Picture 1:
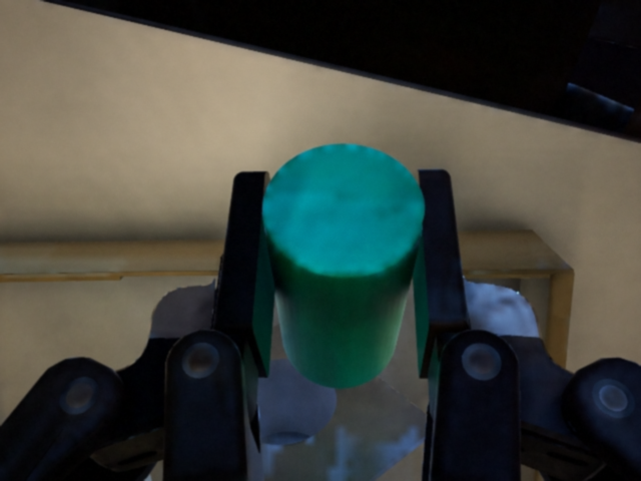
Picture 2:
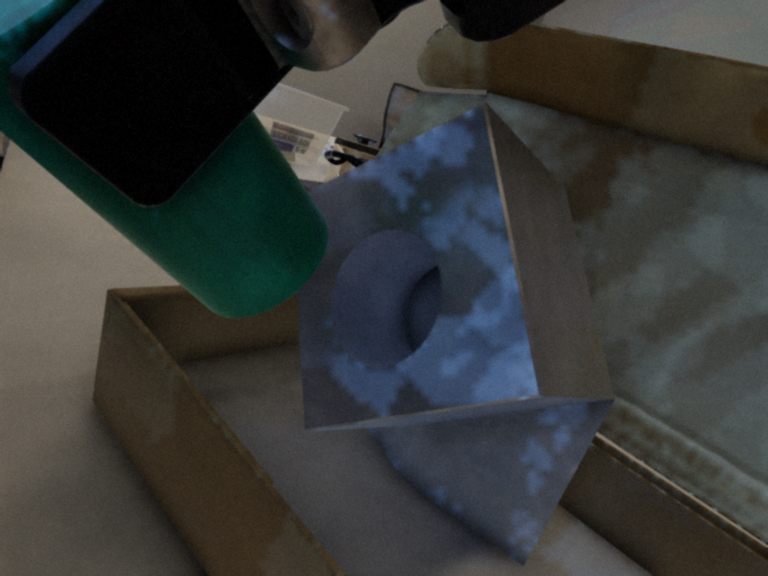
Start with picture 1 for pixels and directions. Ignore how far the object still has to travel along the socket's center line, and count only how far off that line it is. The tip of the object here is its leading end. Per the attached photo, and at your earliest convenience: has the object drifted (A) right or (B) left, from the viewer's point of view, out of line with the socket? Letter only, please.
A
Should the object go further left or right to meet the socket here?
left
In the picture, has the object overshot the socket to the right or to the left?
It has overshot to the right.
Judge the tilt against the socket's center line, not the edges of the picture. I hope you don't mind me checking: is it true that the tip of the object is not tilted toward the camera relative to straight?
Yes
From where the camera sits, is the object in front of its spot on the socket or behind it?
behind
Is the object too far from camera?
Yes
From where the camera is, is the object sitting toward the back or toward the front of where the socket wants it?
back
